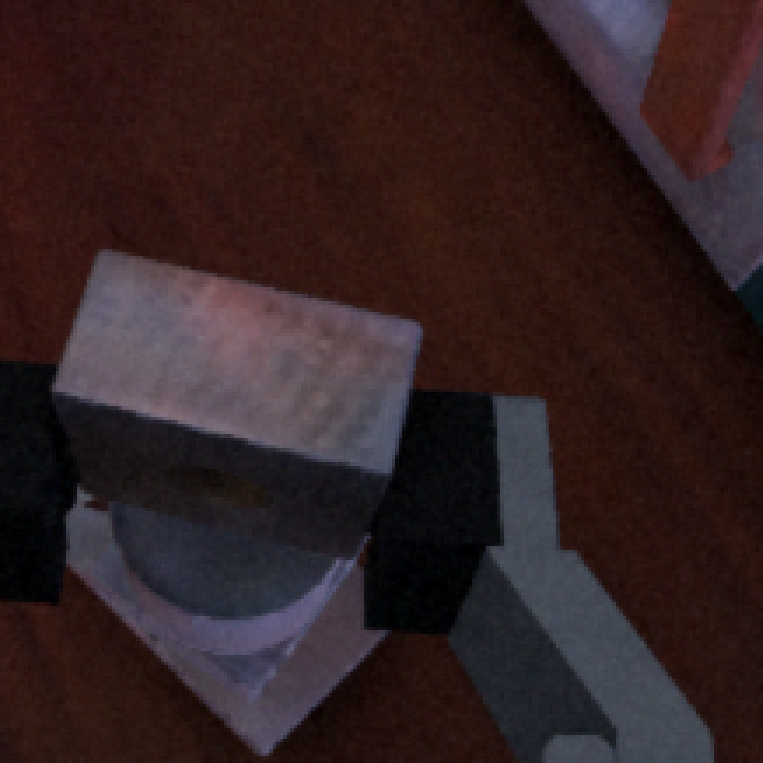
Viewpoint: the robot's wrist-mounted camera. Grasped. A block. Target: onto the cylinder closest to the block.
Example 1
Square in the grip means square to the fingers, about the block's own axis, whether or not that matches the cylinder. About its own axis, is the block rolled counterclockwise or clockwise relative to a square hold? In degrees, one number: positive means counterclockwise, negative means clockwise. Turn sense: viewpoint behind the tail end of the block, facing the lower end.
-10
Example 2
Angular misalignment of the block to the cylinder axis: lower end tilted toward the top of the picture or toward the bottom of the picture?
down
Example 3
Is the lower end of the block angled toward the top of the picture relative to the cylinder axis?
no
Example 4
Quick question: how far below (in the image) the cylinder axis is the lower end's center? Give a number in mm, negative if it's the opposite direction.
0
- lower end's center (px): x=233, y=464
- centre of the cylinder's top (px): x=232, y=500
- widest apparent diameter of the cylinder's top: 247 px
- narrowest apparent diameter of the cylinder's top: 236 px
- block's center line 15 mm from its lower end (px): x=236, y=414
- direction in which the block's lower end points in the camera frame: [0.02, 0.46, 0.89]
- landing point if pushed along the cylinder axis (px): x=232, y=503
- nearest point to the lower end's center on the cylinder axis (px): x=233, y=460
